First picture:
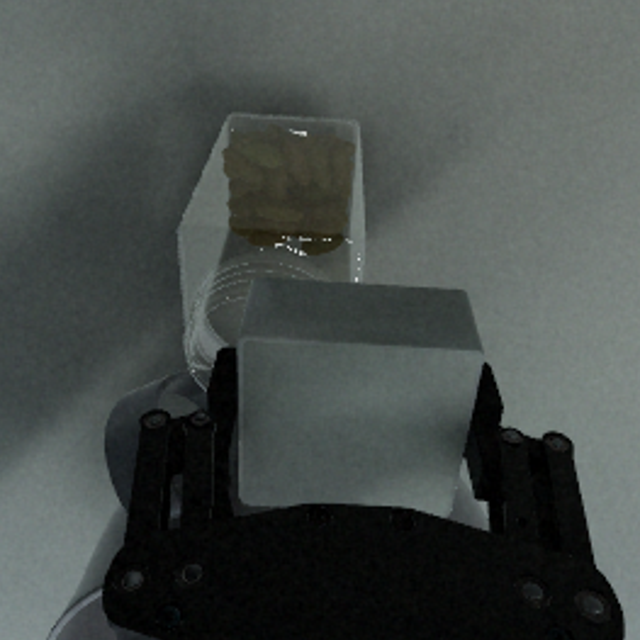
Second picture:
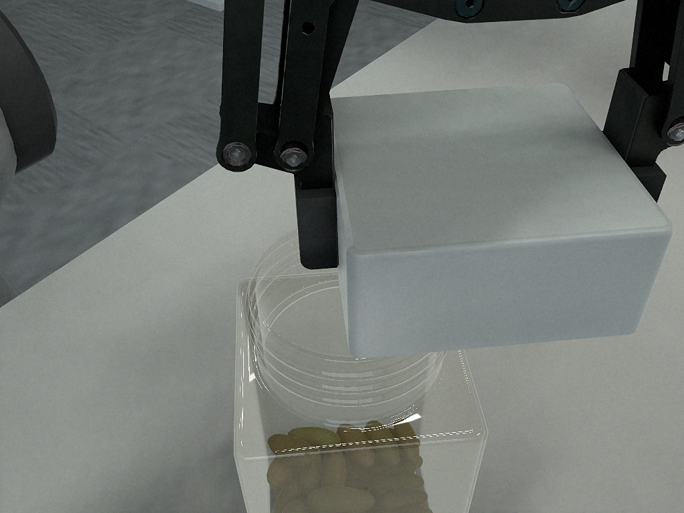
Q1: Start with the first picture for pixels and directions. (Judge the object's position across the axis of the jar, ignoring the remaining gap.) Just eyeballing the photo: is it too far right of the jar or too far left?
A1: It's too far right.

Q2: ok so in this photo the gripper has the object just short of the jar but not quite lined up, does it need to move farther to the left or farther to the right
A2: farther to the left

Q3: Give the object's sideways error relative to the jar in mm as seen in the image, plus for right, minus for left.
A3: +26 mm

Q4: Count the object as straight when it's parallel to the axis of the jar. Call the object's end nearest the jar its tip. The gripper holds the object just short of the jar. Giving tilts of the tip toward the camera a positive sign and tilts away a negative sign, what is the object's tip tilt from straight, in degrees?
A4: -3°

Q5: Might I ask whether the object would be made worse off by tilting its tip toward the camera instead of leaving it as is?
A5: No

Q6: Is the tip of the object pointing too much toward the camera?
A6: No

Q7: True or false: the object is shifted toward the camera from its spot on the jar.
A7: True
